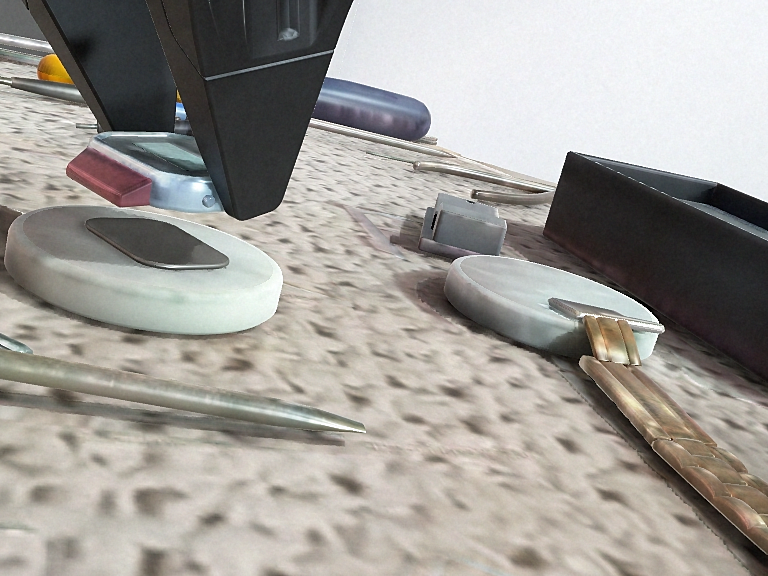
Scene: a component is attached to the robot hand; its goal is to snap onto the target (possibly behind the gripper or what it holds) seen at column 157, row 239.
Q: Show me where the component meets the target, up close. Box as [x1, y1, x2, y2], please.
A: [10, 90, 330, 410]
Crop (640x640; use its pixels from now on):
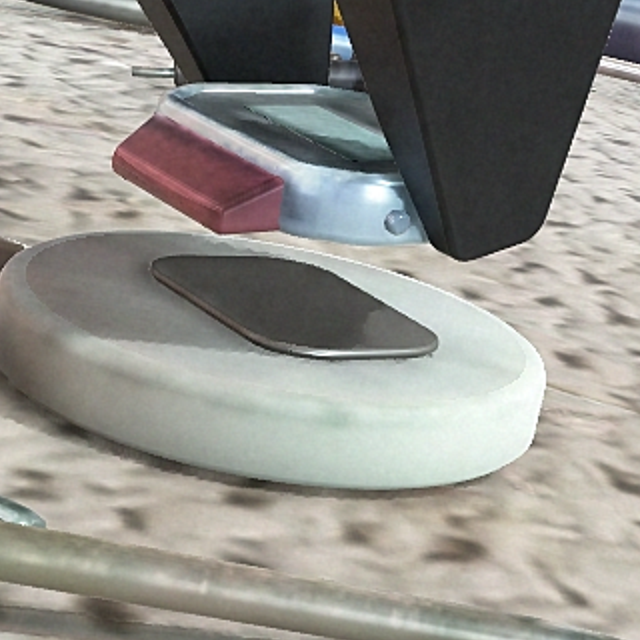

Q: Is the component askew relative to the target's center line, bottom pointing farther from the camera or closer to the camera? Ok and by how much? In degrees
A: farther, 2°

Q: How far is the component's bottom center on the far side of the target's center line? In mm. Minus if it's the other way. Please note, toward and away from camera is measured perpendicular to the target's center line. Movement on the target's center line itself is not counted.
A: -3.3

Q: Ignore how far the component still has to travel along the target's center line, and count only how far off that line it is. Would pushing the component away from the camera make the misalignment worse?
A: No

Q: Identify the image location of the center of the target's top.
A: (295, 299)

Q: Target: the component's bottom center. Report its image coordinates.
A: (330, 197)

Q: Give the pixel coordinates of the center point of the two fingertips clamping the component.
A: (356, 188)

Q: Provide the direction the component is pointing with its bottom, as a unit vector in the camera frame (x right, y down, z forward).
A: [-0.19, 0.93, 0.33]

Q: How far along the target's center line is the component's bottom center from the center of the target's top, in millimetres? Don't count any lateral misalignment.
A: 12.3 mm

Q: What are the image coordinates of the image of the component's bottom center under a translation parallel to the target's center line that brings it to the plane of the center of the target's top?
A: (308, 311)
